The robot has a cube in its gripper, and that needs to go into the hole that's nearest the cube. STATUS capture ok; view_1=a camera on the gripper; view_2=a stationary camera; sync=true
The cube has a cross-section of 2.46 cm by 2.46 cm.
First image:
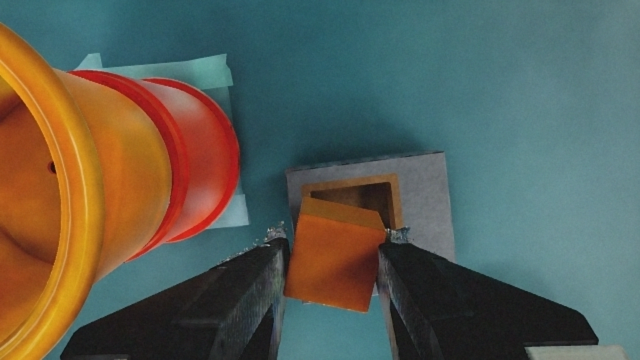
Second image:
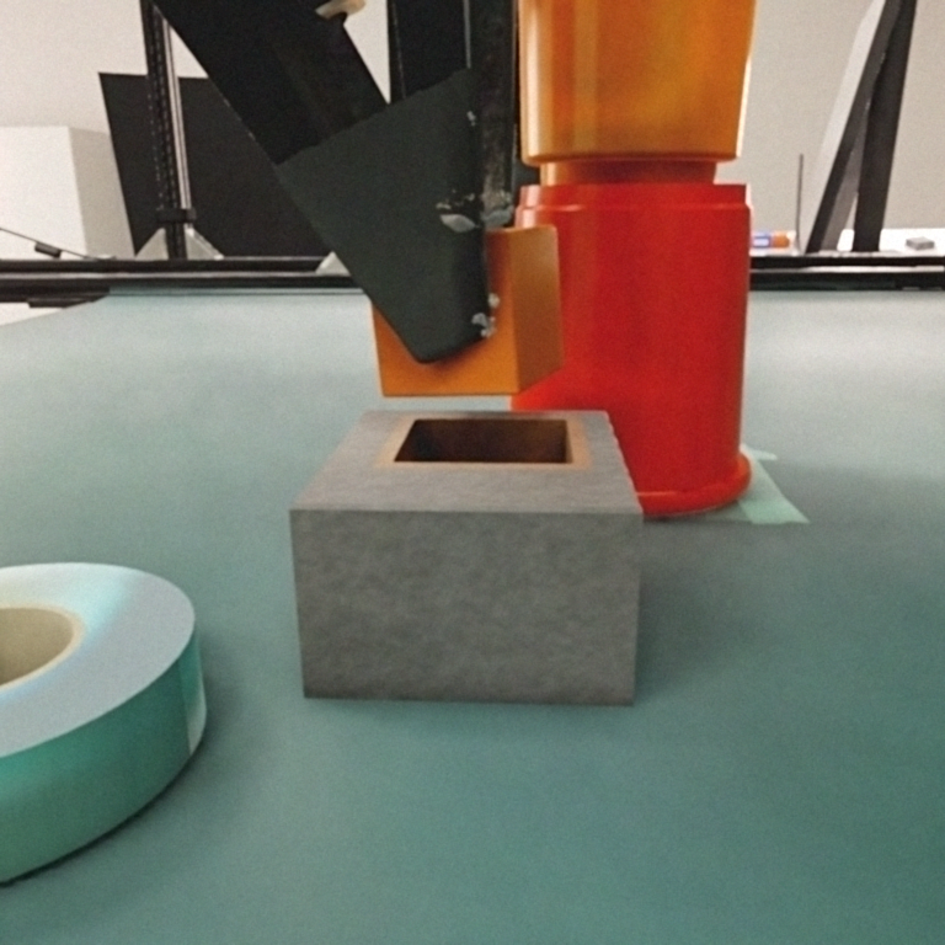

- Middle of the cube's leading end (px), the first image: (332, 239)
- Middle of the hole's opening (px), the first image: (354, 226)
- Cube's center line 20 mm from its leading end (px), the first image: (333, 259)
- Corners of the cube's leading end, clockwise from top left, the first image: (303, 195), (378, 211), (361, 283), (287, 268)
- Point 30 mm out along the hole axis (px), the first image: (362, 244)
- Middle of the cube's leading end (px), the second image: (477, 382)
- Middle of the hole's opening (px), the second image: (486, 439)
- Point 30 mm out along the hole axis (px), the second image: (485, 252)
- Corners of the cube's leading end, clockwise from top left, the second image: (380, 398), (442, 371), (566, 367), (520, 396)
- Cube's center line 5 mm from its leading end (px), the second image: (474, 353)
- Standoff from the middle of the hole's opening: 8 mm
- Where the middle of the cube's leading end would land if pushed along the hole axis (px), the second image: (477, 427)
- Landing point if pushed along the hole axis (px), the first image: (332, 235)
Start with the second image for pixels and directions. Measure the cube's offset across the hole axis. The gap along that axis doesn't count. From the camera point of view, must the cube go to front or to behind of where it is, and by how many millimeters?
To front, 8 mm
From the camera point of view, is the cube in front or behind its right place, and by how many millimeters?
Behind, 8 mm
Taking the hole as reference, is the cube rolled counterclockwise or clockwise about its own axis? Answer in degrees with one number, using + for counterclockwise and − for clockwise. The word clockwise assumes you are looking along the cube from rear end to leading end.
-19
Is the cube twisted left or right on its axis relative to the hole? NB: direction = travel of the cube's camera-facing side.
Left
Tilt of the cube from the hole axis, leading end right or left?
Right
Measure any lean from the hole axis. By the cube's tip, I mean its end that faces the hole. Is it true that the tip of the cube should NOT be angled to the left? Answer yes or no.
no
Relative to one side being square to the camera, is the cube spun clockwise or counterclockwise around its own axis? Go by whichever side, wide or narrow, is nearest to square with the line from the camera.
Clockwise
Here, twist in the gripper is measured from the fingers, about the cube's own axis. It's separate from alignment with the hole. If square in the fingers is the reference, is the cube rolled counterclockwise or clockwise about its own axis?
Clockwise
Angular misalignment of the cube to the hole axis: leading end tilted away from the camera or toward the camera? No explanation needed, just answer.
Toward
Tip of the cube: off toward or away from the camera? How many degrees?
Toward, 2°
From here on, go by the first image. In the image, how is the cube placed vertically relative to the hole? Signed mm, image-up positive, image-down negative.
-3 mm
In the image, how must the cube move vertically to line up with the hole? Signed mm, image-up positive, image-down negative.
+3 mm
